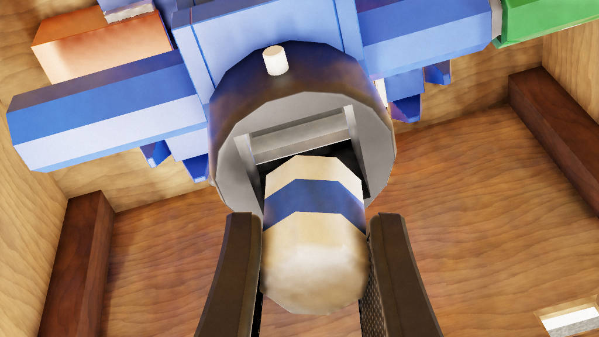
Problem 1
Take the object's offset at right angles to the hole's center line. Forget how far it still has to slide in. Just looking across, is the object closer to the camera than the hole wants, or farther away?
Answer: farther away

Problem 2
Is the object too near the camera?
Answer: No

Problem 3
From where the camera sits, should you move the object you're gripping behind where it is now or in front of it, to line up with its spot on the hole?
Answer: In front

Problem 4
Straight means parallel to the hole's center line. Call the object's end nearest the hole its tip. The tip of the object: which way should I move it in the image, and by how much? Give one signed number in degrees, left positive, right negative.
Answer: 9°

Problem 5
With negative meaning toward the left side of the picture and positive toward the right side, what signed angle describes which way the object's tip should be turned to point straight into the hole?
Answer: -9°

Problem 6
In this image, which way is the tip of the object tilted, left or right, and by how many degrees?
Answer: Right, 9 degrees
